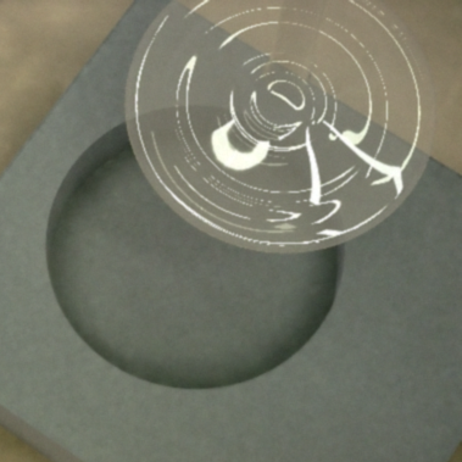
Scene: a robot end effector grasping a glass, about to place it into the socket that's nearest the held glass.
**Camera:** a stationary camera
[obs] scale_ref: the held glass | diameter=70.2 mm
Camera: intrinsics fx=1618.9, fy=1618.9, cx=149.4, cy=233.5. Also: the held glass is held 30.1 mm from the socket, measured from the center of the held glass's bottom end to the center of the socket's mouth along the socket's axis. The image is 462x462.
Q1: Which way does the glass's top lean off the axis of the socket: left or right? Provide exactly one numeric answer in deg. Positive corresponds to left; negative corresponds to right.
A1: -1.4

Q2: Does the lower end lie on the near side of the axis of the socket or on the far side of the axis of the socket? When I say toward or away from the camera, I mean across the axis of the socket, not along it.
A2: far side

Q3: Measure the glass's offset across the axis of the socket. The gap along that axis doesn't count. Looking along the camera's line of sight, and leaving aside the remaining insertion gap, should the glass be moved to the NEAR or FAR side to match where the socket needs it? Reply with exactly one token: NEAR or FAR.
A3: NEAR

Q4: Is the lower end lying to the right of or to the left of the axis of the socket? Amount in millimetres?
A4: 16 mm right

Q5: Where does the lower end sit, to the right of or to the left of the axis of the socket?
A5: right

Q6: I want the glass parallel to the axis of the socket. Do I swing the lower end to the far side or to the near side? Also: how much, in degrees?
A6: 0.6° to the near side
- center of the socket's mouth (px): (195, 243)
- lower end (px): (279, 107)
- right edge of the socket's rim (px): (344, 261)
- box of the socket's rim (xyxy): [46, 105, 344, 388]
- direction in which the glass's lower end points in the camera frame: [-0.02, 0.31, 0.95]
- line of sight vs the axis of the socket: 18.7°
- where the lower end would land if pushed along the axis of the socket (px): (271, 156)
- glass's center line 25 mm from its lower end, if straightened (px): (288, 60)
